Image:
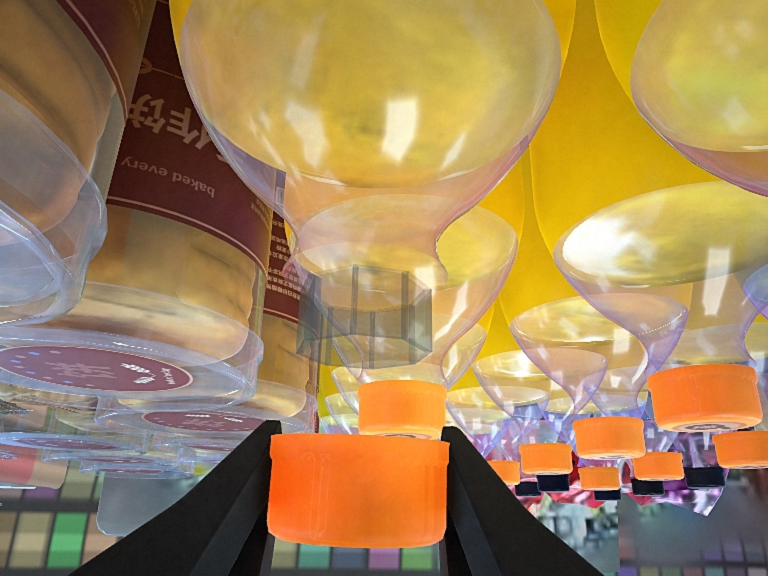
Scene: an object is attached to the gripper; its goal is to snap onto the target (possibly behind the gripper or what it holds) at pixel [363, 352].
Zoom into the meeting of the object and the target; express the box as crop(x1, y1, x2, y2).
crop(200, 206, 570, 576)
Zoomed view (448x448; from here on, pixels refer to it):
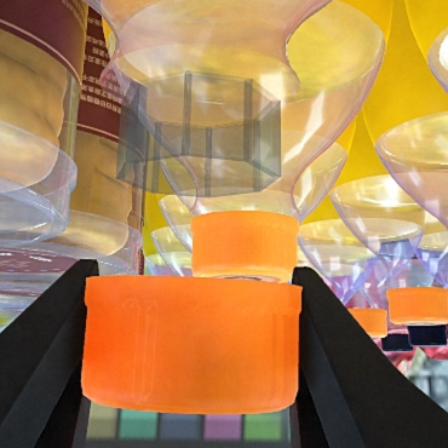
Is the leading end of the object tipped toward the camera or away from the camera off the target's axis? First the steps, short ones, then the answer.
If it were straight, the object would be seen about 83° from end-on
It's seen about 87° from end-on
Its tail end leans 87 - 83 = 4° away from the camera, so its leading end points toward the camera
Answer: toward
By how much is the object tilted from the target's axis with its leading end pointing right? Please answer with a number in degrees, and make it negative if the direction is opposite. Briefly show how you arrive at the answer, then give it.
Leading end at [194, 283]
10 mm back along its center line: [191, 356]
If it were straight, that would be at [192, 356]
The difference has a component of 1.4 px left
At about 7.06 px/mm, that's 1.4 / 7.06 = 0.2 mm
Its tail end leans asin(0.2 / 10) = 1° that way, so its leading end points right
Answer: +1
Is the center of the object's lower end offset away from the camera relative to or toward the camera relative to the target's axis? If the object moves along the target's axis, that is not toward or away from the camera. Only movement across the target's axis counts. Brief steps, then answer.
Leading end at [194, 283], target at [197, 177]
Gap along the axis ≈ 16.6 mm
Pushed straight on, it lands at [198, 174]
Its miss has a component of 3.6 px toward the camera
Scale that way ≈ 1.73 px/mm
Offset = 3.6 / 1.73 = 2.1 mm
Answer: toward
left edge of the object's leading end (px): [86, 279]
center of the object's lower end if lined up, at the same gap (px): [194, 285]
